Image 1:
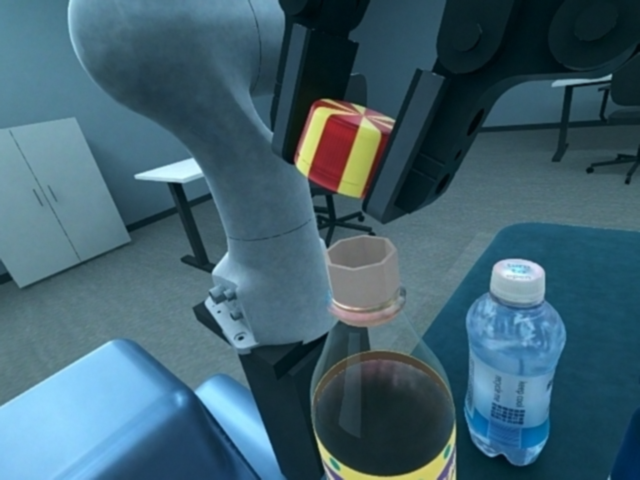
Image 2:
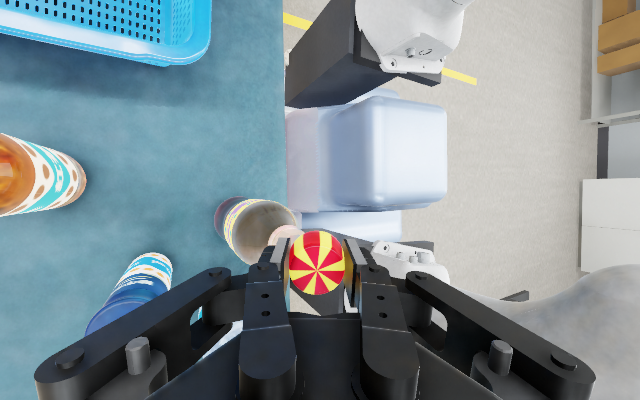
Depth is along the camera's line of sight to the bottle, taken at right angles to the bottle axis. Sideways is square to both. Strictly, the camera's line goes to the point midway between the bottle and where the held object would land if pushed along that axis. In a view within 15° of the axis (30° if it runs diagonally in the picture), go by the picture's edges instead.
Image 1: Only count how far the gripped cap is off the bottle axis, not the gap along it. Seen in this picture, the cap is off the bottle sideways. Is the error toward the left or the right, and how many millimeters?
Toward the left, 1.5 mm
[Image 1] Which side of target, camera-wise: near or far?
Near.
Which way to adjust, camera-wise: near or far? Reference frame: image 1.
Far.
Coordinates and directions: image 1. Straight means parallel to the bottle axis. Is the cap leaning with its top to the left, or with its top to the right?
Top to the right
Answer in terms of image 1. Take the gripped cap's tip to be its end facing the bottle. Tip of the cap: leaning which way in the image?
Left
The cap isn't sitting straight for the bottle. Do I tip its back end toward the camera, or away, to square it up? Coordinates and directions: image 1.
Away
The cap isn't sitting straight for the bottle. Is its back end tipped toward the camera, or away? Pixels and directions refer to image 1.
Toward
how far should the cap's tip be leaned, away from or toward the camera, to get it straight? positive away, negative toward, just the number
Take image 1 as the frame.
-8.6°
